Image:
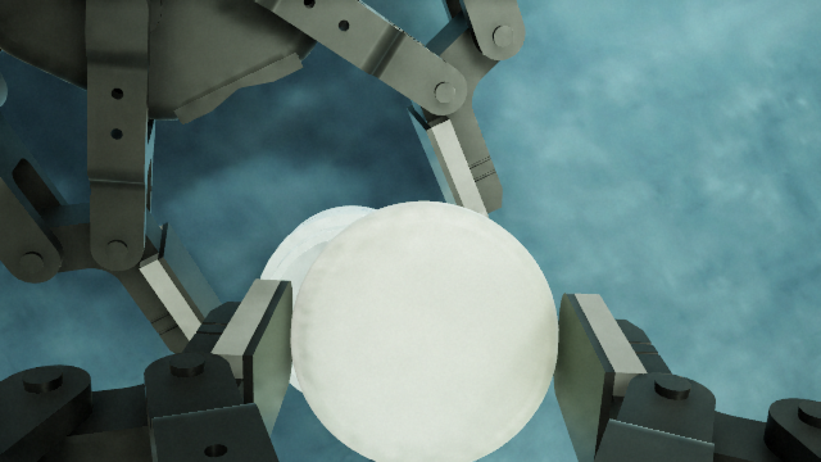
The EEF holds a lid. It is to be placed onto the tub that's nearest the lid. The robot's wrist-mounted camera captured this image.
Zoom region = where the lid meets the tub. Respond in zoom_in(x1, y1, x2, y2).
zoom_in(210, 2, 670, 462)
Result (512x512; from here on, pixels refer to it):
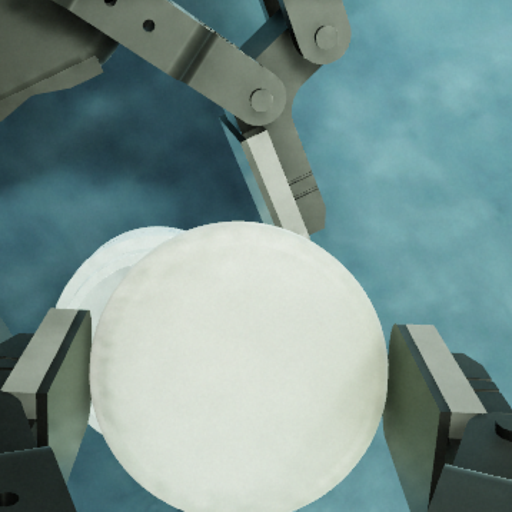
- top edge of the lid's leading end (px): x=237, y=221
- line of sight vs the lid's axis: 10°
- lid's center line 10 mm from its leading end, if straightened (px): x=243, y=377
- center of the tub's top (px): x=159, y=352
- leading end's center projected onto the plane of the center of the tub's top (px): x=228, y=341

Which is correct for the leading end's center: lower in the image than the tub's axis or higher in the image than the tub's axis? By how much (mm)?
2 mm higher

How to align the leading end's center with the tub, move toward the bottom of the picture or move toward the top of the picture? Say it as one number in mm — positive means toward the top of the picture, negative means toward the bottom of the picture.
-2
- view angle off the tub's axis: 13°
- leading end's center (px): x=237, y=364
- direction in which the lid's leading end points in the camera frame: [-0.01, -0.05, 1.00]
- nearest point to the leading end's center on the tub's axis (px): x=160, y=376
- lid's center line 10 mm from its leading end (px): x=239, y=374

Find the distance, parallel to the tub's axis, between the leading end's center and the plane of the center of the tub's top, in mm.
Can't tell exactly from nearly end-on: roughly 18 to 37 mm. A look from the side would settle it.
